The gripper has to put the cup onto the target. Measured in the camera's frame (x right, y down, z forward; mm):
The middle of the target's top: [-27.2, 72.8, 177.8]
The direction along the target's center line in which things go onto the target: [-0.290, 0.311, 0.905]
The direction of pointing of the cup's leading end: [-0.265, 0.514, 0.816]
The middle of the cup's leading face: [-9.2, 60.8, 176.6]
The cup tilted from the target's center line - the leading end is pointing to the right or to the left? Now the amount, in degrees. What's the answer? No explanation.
right, 1 deg

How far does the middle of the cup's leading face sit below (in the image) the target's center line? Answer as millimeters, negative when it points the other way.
-11

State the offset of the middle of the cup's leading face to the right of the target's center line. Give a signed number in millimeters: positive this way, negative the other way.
16

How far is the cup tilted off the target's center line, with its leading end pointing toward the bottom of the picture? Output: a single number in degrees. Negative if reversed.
13
